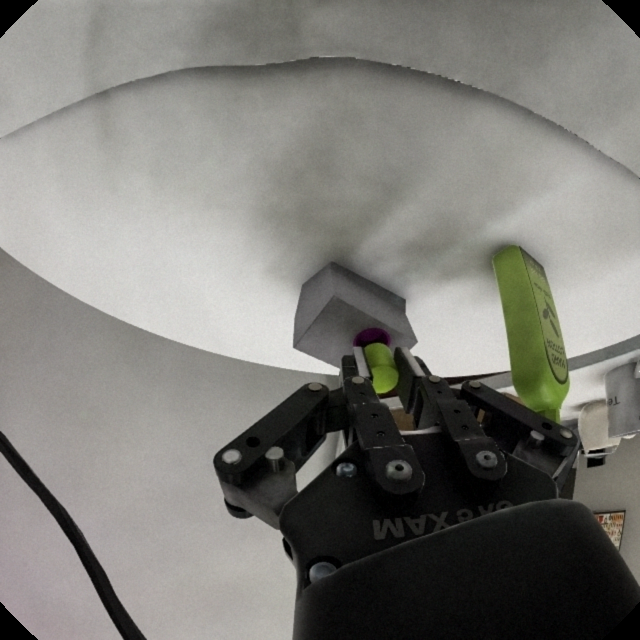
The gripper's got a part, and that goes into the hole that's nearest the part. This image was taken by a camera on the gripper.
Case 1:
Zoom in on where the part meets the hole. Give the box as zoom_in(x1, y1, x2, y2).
zoom_in(330, 320, 430, 420)
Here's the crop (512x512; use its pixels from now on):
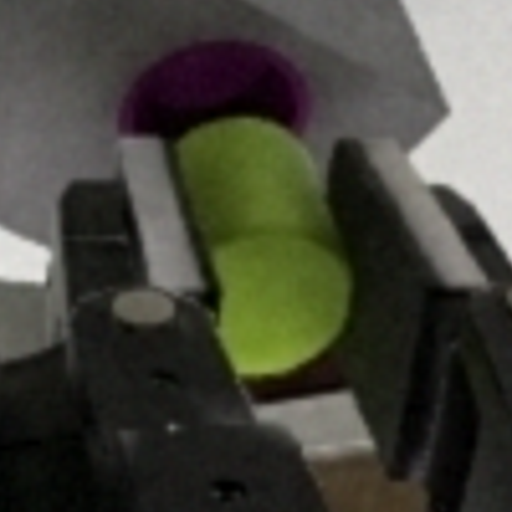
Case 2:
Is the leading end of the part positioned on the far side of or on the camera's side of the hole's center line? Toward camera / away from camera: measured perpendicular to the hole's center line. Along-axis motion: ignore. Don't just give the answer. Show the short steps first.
Leading end at (233, 188), hole at (215, 117)
Gap along the axis ≈ 15.0 mm
Pushed straight in, it lands at (212, 106)
Its miss has a component of 11.5 px towards the camera
Scale that way ≈ 5.9 px/mm
Offset = 11.5 / 5.9 = 1.9 mm
Answer: Camera's side
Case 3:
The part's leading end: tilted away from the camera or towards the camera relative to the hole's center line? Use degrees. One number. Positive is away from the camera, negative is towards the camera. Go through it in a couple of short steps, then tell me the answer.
If it were straight, the part would be seen about 45° from end-on
It's seen about 34° from end-on
Its back end leans 45 - 34 = 11° towards the camera, so its leading end points away from the camera
Answer: 11
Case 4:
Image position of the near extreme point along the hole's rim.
(198, 54)
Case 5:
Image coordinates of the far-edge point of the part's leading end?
(250, 253)
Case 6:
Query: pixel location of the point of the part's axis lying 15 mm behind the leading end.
(255, 260)
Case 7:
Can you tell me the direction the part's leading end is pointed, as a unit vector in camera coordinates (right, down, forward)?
[0.00, -0.42, 0.91]
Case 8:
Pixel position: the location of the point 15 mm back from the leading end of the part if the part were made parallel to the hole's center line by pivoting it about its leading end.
(256, 280)
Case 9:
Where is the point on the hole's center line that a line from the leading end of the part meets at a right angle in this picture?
(236, 199)
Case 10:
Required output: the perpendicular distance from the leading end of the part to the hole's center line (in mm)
1.9
